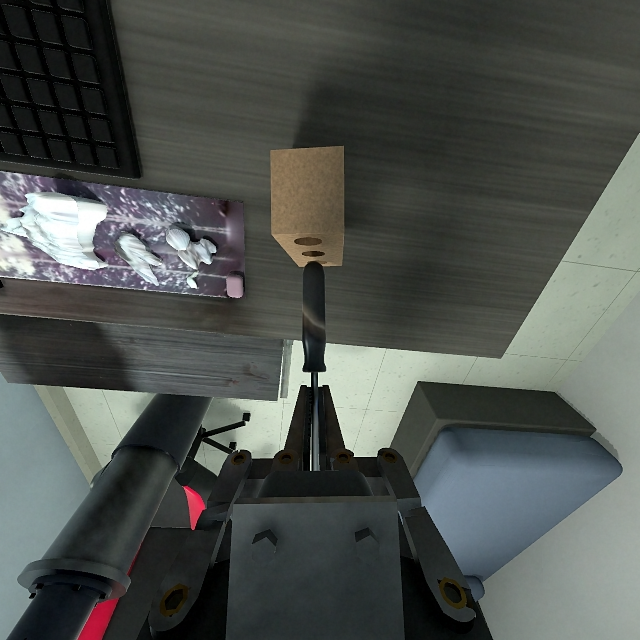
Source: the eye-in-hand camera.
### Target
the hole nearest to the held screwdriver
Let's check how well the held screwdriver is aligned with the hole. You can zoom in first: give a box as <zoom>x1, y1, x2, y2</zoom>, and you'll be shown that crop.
<zoom>250, 240, 370, 360</zoom>
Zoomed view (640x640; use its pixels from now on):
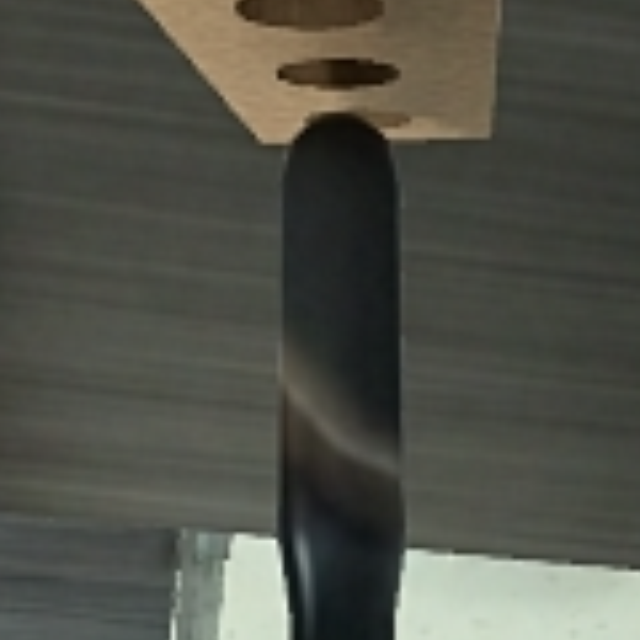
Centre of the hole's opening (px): (338, 74)
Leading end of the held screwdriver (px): (339, 120)
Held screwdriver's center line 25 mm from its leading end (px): (340, 273)
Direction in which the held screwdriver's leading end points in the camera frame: [-0.01, -0.97, 0.24]
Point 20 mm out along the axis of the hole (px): (339, 201)
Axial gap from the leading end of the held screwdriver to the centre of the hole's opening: 8.5 mm
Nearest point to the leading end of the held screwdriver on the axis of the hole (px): (338, 128)
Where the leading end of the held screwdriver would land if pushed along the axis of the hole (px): (339, 64)

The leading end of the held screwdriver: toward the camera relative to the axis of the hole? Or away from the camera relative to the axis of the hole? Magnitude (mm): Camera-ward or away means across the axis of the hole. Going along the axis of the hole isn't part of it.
Hard to tell from this view: probably between 8.0 mm toward and 7.0 mm away. I'd look again from closer, or from another side.

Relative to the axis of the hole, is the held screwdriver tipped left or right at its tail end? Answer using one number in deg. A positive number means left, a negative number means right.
0

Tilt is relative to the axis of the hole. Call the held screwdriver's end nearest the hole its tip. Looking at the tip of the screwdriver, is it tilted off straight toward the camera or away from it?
Away

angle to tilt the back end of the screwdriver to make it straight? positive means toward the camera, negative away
-15°
